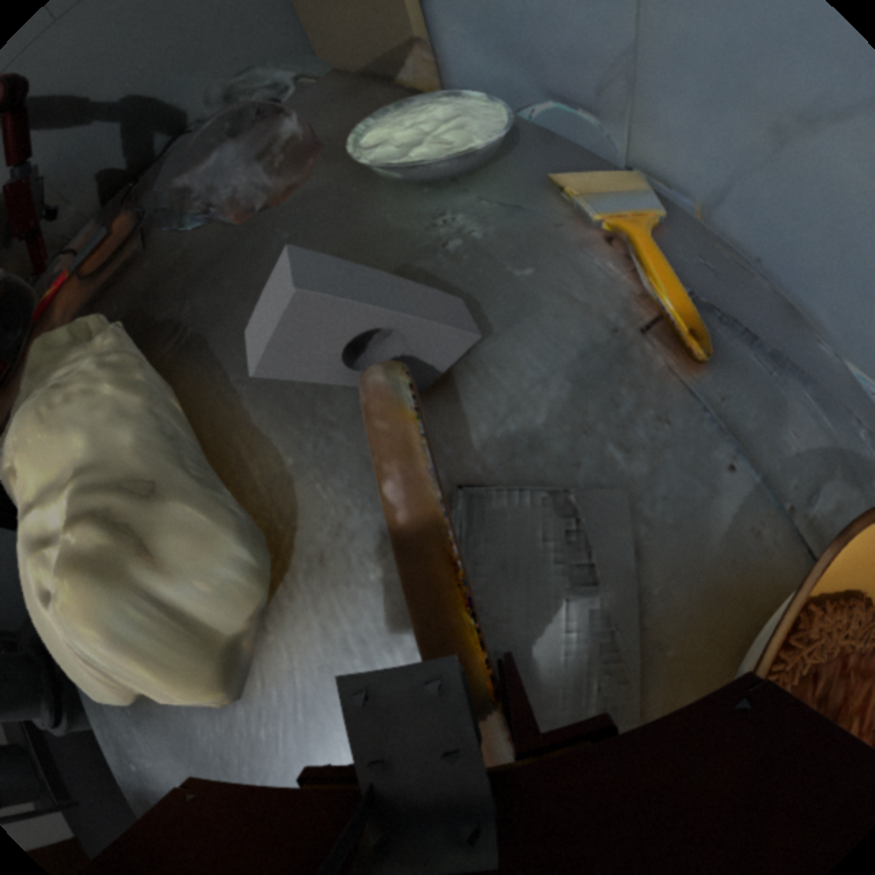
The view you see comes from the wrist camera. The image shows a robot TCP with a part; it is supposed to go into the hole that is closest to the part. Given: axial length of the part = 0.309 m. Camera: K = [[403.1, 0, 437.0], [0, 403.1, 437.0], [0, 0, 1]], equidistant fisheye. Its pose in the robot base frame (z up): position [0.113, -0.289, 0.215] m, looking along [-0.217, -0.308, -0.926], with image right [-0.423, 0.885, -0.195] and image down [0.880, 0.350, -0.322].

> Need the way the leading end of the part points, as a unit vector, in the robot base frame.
[-0.76, -0.65, 0.03]
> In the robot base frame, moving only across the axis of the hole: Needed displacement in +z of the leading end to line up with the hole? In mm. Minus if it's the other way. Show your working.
Move right ≈ -0.6 mm, along [-0.71, 0.69, -0.15]
Move away from the camera ≈ -9.5 mm, along [0.10, -0.10, -0.99]
z: -0.6 × -0.15 + -9.5 × -0.99 = 9.5 mm
=> 9.5
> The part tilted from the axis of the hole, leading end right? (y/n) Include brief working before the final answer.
Leading end at [383, 371]
50 mm back along its center line: [406, 466]
If it were straight, that would be at [415, 462]
The difference has a component of 9.2 px left
At about 2.27 px/mm, that's 9.2 / 2.27 = 4.1 mm
Its rear end leans asin(4.1 / 50) = 5° that way, so its leading end points right
=> yes
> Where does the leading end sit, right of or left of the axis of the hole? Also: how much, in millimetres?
right, 0.6 mm
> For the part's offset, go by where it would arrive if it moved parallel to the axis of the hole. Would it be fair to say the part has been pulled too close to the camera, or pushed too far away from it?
pushed
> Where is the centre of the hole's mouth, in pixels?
[374, 350]
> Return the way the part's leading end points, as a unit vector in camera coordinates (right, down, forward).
[-0.26, -0.90, 0.34]
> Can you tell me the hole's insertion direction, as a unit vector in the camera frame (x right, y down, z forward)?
[-0.34, -0.87, 0.37]
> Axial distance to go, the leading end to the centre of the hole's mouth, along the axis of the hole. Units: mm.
6.8 mm
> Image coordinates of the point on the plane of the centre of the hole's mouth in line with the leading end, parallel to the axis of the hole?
[379, 361]
